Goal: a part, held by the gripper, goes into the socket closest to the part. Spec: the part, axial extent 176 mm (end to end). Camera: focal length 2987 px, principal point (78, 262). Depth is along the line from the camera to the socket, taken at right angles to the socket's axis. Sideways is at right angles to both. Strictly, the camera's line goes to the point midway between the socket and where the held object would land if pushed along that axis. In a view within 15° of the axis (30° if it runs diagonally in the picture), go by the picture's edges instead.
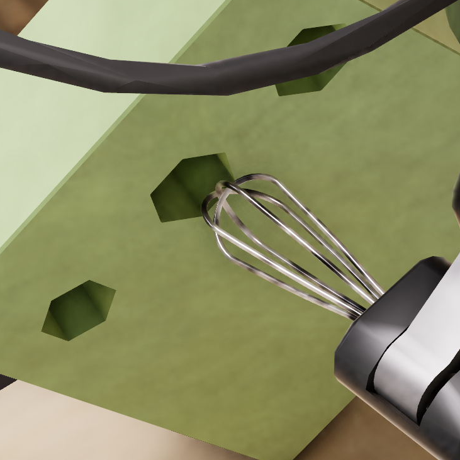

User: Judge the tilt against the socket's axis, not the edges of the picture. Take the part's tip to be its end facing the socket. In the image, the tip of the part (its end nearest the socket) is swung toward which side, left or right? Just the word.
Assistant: left

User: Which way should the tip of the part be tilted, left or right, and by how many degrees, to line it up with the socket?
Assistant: Right, 14.8 degrees

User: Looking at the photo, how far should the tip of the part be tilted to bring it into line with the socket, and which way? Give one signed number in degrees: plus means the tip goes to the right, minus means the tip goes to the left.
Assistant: 14.8°

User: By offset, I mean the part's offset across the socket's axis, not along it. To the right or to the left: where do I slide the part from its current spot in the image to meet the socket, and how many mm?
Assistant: To the left, 3.2 mm

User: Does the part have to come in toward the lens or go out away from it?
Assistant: out
